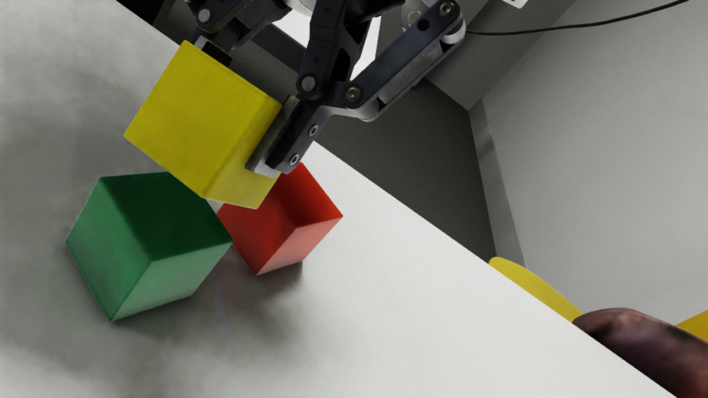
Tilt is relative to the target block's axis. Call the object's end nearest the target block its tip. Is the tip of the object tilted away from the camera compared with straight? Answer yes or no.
no
